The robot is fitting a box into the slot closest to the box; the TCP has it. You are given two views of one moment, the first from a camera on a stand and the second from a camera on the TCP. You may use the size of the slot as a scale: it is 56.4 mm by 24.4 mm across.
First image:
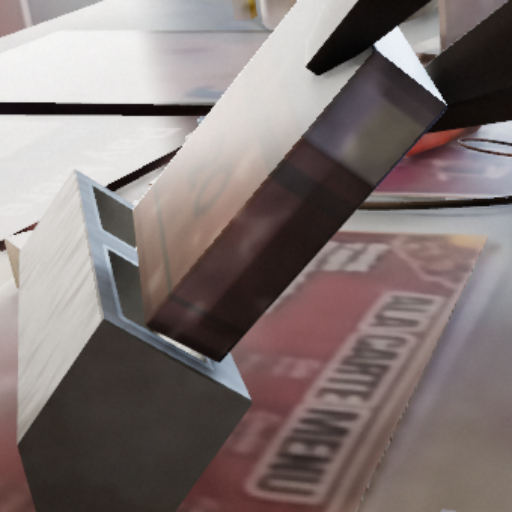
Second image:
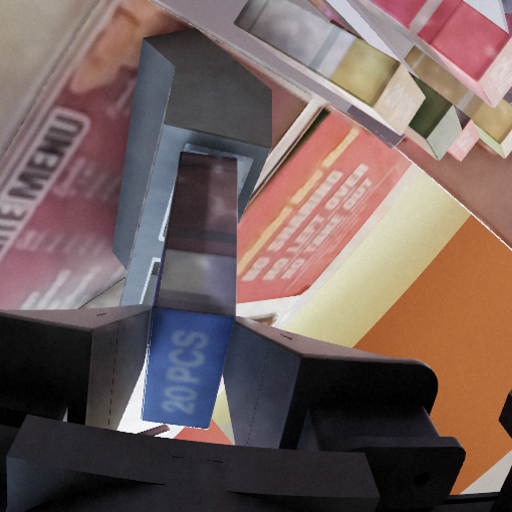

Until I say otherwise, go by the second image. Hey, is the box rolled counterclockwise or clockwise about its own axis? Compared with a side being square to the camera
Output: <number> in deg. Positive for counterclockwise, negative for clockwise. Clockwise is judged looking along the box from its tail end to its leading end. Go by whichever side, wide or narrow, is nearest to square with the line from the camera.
-2
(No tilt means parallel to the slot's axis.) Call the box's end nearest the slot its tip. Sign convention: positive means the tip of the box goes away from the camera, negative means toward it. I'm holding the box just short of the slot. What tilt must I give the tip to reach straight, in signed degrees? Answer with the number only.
-14
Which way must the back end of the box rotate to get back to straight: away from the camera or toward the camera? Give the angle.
Away from the camera, 14°
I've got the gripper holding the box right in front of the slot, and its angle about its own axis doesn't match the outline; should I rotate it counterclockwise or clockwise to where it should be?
Rotate it 7° clockwise.
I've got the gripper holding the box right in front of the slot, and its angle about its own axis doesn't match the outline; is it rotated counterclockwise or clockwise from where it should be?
It's rotated 7° counterclockwise from where it should be.
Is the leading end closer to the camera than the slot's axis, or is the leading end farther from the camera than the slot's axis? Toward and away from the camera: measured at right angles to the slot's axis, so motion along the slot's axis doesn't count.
closer
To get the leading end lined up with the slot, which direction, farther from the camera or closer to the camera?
farther
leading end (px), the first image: (174, 282)
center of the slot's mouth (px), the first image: (154, 302)
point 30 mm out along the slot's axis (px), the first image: (217, 209)
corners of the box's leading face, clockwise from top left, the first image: (131, 208), (198, 246), (220, 364), (144, 326)
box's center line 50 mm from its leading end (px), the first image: (292, 141)
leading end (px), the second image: (200, 212)
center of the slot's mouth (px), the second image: (202, 203)
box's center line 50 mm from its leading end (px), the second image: (192, 296)
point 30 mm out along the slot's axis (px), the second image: (194, 260)
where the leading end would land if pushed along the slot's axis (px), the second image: (202, 197)
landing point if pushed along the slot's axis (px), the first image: (157, 307)
